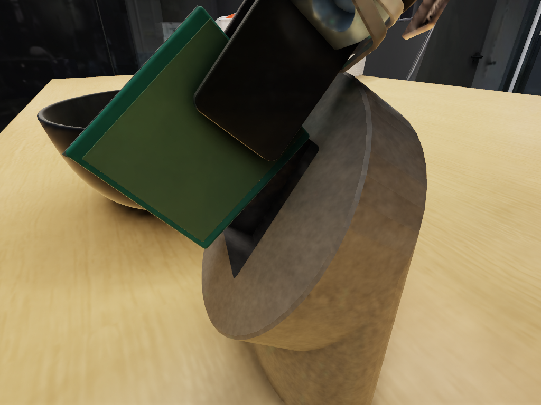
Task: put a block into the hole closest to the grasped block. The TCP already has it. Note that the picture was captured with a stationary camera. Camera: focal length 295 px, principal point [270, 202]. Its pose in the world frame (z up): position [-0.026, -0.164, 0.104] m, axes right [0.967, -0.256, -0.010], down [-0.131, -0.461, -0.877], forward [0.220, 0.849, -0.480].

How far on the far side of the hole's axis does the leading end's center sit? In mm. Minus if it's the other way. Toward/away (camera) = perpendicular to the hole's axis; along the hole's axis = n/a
-0.2
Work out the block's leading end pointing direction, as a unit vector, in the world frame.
[0.65, -0.03, -0.76]
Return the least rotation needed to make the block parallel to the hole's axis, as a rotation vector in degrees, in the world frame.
[1, -16, 1]
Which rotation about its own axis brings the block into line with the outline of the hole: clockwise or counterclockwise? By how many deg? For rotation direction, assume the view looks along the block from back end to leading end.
9° clockwise
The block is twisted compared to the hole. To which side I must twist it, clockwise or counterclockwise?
Clockwise
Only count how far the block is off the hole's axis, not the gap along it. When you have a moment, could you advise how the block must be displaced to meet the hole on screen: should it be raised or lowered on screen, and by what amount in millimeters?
Lowered, 1.8 mm
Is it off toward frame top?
Yes
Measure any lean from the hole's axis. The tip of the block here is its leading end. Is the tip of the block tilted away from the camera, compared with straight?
Yes
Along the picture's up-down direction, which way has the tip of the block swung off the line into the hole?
Downward
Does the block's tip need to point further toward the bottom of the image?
No
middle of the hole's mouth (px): [260, 193]
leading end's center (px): [245, 180]
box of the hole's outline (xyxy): [221, 119, 321, 280]
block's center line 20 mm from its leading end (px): [192, 131]
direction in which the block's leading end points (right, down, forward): [0.65, 0.59, 0.48]
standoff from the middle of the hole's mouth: 6.4 mm
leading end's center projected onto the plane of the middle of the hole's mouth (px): [263, 188]
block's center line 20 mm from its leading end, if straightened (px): [179, 149]
